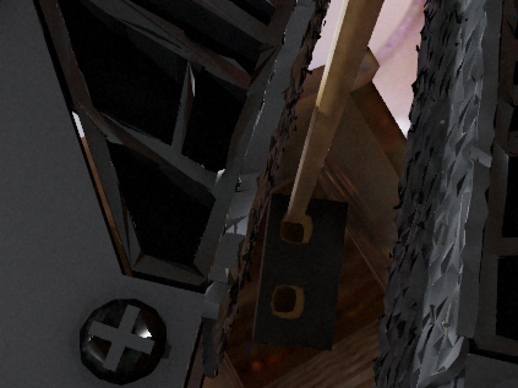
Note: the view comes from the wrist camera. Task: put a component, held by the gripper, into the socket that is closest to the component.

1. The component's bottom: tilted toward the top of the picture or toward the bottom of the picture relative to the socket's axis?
down
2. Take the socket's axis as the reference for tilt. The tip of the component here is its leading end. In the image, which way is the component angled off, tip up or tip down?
Tip down
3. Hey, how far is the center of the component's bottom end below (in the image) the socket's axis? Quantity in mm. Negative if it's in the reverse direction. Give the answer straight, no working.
-3.5
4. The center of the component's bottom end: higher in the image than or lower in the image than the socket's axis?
higher
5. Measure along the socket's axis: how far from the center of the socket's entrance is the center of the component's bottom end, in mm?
Can't tell exactly from nearly end-on: probably 0 to 8 mm. A look from the side would settle it.
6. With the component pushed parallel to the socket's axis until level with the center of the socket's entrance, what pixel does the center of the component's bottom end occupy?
(294, 216)
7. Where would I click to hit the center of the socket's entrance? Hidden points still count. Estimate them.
(296, 227)
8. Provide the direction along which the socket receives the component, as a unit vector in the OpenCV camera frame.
[-0.09, 0.16, 0.98]
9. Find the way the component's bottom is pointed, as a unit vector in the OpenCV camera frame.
[-0.11, 0.32, 0.94]
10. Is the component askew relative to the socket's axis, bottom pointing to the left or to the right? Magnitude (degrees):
1° left
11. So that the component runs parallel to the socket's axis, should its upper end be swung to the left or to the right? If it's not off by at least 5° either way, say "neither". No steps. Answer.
neither
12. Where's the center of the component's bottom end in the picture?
(294, 215)
